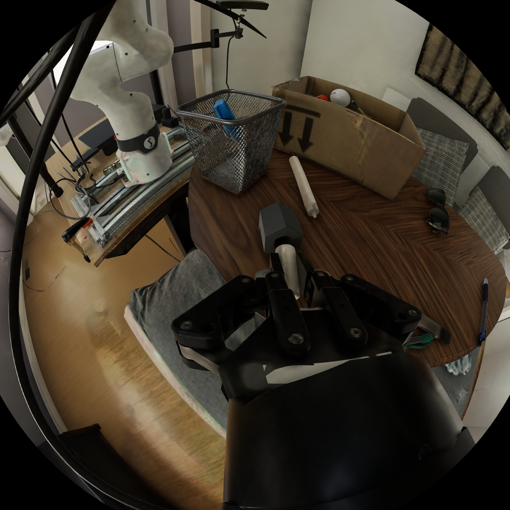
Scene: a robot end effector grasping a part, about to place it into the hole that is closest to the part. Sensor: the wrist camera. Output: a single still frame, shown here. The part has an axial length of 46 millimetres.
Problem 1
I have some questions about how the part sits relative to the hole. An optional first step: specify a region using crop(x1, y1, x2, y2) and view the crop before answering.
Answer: crop(220, 200, 320, 300)
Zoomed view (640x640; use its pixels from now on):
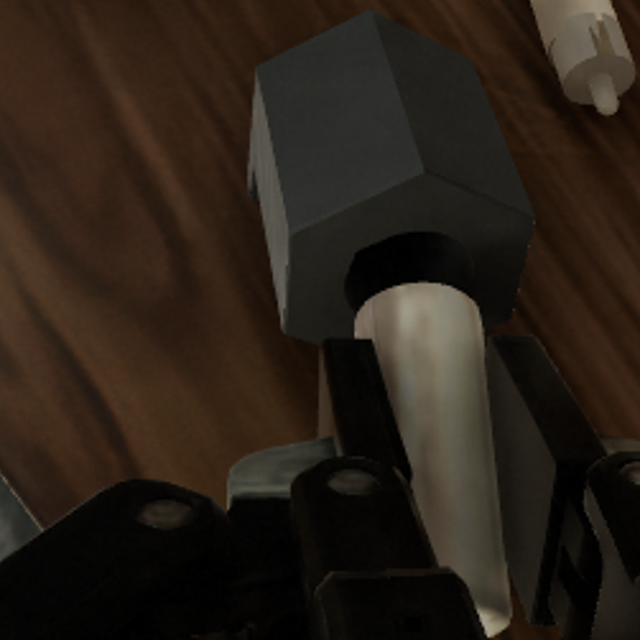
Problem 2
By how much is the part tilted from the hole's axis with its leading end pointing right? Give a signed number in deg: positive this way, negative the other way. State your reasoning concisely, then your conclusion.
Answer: Leading end at [414, 312]
30 mm back along its center line: [432, 512]
If it were straight, that would be at [460, 486]
The difference has a component of 34.3 px left
At about 7.92 px/mm, that's 34.3 / 7.92 = 4.3 mm
Its back end leans asin(4.3 / 30) = 8° that way, so its leading end points right
So: 8
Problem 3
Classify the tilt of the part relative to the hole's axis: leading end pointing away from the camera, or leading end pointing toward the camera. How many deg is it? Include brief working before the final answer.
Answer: If it were straight, the part would be seen about 48° from end-on
It's seen about 59° from end-on
Its back end leans 59 - 48 = 11° away from the camera, so its leading end points toward the camera
So: 11 degrees toward
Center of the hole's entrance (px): [407, 278]
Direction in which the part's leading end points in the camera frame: [-0.01, -0.87, 0.50]
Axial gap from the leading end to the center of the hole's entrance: 6.3 mm
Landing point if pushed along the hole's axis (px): [406, 280]
